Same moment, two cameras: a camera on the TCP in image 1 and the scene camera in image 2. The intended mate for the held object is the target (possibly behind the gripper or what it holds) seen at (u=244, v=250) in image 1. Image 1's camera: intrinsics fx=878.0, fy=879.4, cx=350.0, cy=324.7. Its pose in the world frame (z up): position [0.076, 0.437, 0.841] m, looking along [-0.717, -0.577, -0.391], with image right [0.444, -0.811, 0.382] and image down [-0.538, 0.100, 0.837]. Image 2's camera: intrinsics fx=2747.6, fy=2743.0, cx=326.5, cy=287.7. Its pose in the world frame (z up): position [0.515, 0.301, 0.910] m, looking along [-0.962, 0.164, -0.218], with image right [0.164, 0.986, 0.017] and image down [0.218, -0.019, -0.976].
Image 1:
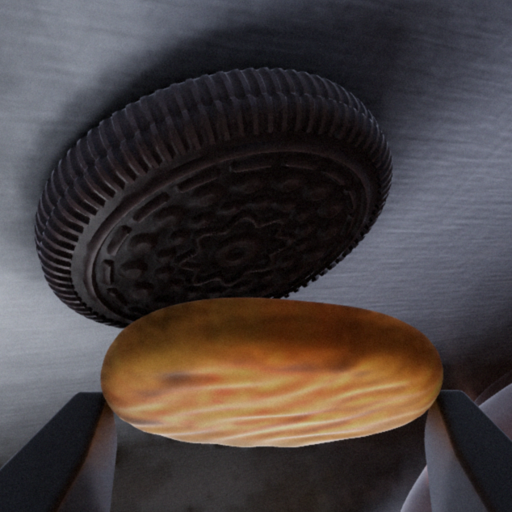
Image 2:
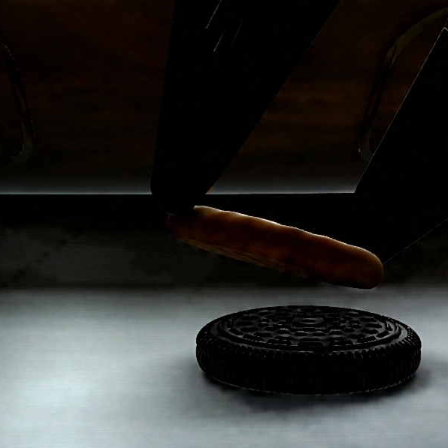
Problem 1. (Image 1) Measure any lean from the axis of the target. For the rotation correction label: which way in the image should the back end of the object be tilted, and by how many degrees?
Right, 20°
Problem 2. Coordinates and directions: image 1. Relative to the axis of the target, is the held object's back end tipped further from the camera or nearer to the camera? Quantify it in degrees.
Further, 1 deg
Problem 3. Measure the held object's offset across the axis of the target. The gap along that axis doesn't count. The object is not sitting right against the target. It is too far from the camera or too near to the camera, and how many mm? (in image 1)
Too far from the camera, by 12.4 mm.
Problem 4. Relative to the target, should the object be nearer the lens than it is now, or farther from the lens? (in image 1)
Nearer
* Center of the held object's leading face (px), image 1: (271, 358)
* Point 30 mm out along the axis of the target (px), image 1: (337, 475)
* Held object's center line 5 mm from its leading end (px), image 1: (271, 395)
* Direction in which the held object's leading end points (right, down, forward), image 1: [-0.04, -0.93, 0.38]
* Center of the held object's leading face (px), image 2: (271, 264)
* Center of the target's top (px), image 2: (306, 321)
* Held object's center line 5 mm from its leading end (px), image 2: (278, 239)
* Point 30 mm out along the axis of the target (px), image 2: (308, 170)
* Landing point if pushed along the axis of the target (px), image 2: (271, 309)
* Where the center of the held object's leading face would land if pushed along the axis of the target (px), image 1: (247, 299)
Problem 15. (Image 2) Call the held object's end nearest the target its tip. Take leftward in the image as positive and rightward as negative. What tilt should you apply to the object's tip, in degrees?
-14°
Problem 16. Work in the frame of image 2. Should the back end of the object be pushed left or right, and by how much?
Left, 14°
